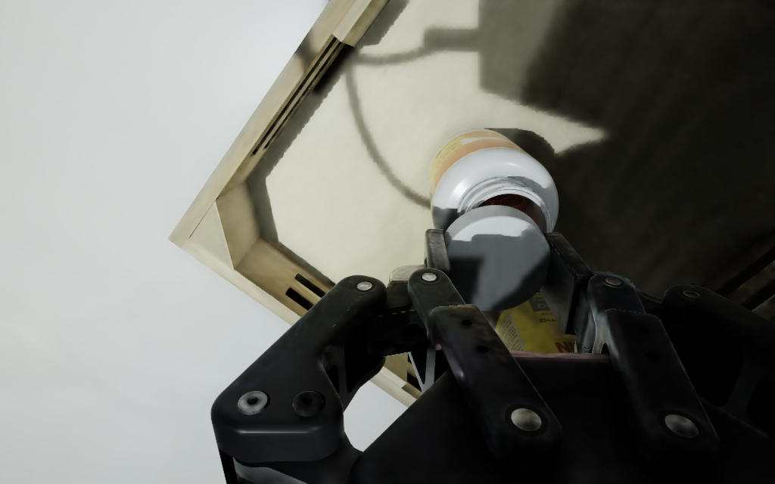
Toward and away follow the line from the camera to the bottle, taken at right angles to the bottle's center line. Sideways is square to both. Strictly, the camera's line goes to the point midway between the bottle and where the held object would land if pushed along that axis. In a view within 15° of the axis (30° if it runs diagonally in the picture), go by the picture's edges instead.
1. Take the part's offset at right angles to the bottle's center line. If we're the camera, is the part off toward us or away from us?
away from us
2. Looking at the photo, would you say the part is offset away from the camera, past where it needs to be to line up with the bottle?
Yes
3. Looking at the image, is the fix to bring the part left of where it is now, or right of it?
The fix is to bring it right.
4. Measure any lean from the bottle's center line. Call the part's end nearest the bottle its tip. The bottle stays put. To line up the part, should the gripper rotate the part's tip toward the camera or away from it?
Rotate the tip 5° away from the camera.
